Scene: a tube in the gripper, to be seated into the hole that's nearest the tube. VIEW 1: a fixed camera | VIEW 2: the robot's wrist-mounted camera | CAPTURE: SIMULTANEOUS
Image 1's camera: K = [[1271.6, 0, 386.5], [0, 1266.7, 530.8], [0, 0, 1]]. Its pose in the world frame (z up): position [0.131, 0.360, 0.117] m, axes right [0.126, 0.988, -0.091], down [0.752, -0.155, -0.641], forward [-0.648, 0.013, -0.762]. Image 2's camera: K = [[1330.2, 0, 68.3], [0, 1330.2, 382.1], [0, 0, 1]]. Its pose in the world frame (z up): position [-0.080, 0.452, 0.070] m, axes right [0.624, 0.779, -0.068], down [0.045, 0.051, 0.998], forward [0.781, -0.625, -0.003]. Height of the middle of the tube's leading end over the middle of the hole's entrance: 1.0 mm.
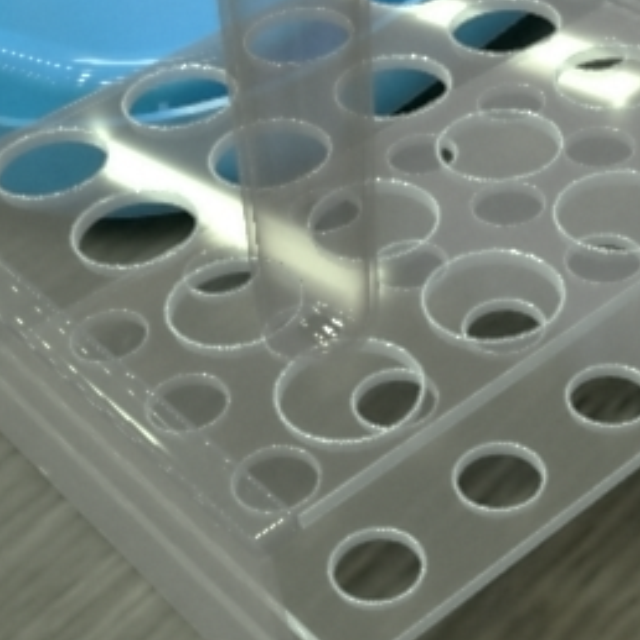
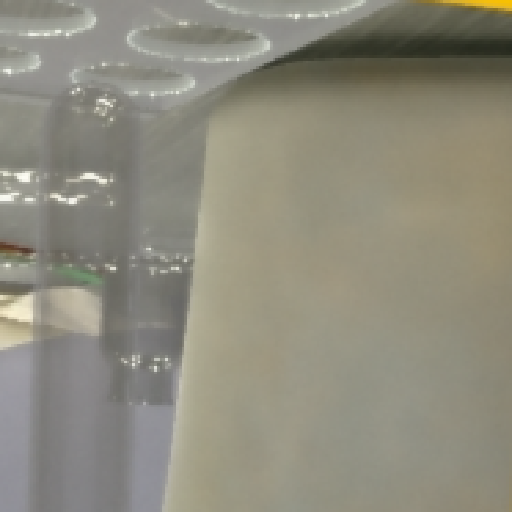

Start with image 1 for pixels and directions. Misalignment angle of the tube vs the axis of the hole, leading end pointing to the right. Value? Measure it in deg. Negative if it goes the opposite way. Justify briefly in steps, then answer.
Leading end at (320, 352)
30 mm back along its center line: (298, 56)
If it were straight, that would be at (270, 68)
The difference has a component of 28.8 px to the right
At about 12.66 px/mm, that's 28.8 / 12.66 = 2.3 mm
Its back end leans asin(2.3 / 30) = 4° that way, so its leading end points to the left
So: -4

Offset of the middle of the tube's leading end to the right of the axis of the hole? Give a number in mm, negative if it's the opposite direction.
-2.2

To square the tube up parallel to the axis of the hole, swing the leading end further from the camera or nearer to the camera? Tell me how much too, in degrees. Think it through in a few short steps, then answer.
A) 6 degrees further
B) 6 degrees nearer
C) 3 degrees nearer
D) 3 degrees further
Leading end at (320, 352)
30 mm back along its center line: (298, 56)
If it were straight, that would be at (270, 68)
The difference has a component of 9.1 px further from the camera
At about 6.52 px/mm, that's 9.1 / 6.52 = 1.4 mm
Its back end leans asin(1.4 / 30) = 3° that way, so its leading end points nearer to the camera
So: D

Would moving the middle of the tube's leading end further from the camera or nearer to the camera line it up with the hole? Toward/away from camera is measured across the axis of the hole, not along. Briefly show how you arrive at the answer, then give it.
Image 1: leading end at (320, 352), hole at (349, 386)
Image 2: leading end at (94, 83), hole at (132, 80)
Let g be the gap along the axis, d the offset away from image 1's camera, and s the offset to the right in image 1
s ≈ -2.2 mm
In image 1 it looks 3.7 mm out along the axis: 0.73 g + 0.68 d + 0.01 s = 3.7
In image 2 it looks 0.5 mm out along the axis: 0.97 g - 0.18 d - 0.14 s = 0.5
Solving: g = 1.0 mm, d = 4.4 mm
So: nearer
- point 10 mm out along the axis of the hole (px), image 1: (336, 305)
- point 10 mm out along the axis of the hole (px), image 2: (127, 167)
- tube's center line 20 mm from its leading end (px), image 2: (88, 257)
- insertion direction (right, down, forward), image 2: [0.07, -1.00, 0.00]
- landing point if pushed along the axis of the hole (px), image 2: (95, 74)
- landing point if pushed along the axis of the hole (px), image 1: (322, 360)
